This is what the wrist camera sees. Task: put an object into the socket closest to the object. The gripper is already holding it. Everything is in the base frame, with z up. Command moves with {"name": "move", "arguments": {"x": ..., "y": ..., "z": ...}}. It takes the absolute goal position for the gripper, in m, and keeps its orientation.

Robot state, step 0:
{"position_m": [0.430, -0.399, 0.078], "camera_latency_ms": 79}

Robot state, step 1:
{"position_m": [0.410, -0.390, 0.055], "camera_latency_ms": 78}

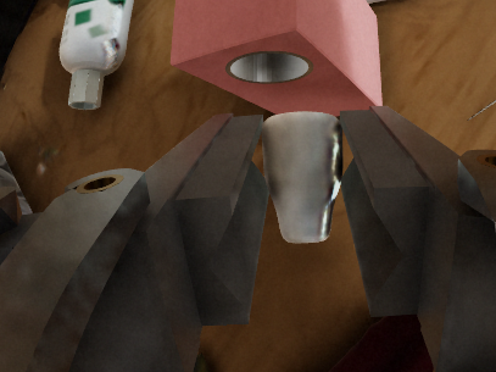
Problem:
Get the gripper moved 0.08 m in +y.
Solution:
{"name": "move", "arguments": {"x": 0.410, "y": -0.310, "z": 0.055}}
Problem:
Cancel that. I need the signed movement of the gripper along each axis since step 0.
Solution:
[-0.020, 0.009, -0.023]
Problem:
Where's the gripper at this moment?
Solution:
[0.410, -0.390, 0.055]
